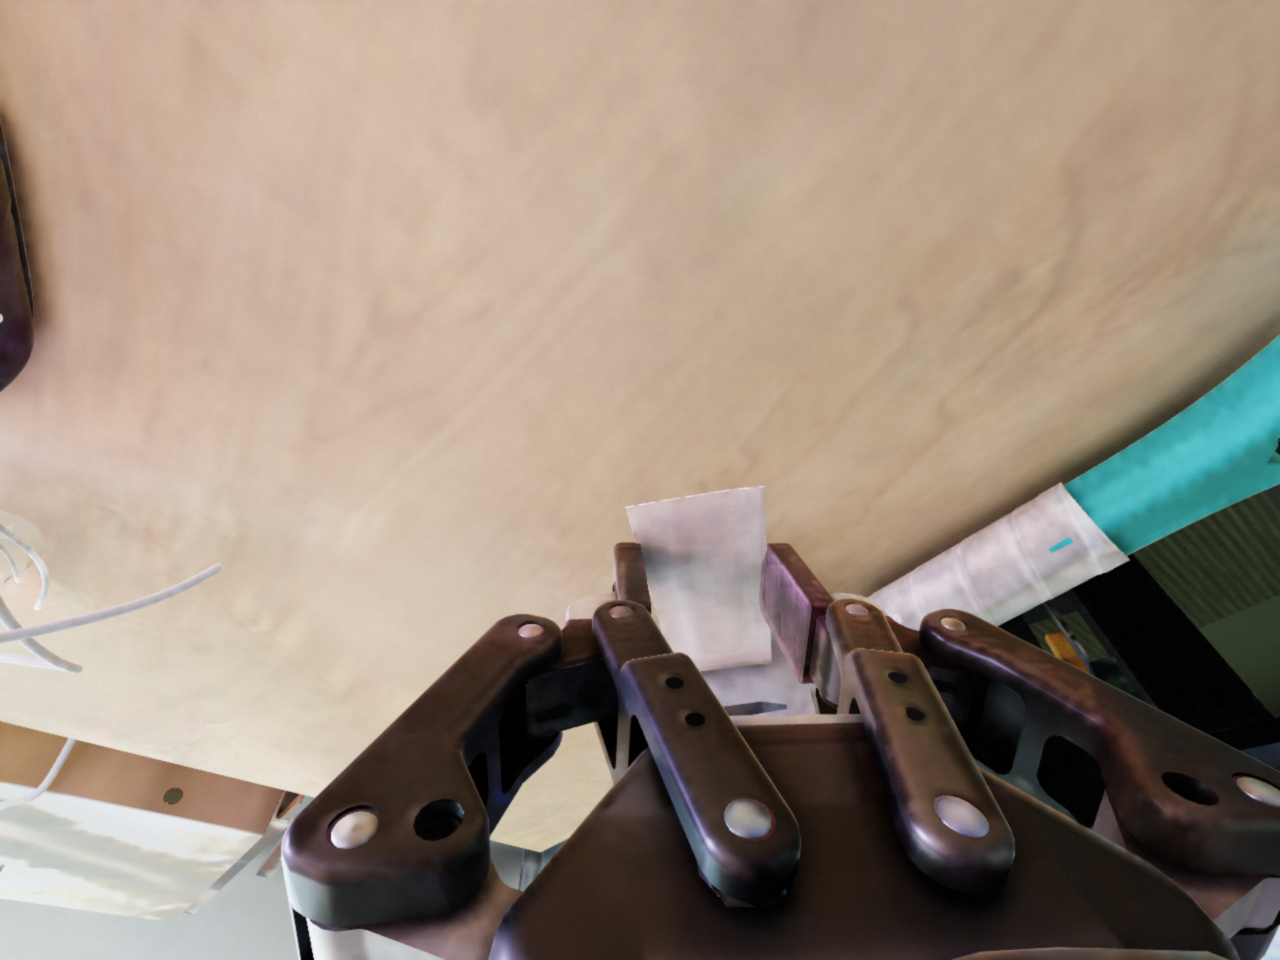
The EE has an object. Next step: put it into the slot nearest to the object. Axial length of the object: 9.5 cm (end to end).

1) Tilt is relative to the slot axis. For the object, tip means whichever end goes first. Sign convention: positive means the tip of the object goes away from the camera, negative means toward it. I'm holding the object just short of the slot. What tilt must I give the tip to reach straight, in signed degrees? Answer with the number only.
-5
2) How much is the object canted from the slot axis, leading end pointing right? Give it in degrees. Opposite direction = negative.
-1
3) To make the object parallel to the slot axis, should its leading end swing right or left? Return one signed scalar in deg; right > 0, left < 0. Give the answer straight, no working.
1
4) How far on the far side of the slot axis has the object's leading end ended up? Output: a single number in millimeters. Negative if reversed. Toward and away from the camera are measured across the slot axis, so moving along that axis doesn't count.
16.4
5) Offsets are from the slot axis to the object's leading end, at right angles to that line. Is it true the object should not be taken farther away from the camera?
Yes
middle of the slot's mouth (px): [730, 712]
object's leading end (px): [722, 668]
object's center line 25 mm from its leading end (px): [717, 634]
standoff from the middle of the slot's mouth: 1.2 mm
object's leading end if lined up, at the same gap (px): [729, 710]
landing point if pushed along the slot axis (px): [723, 670]
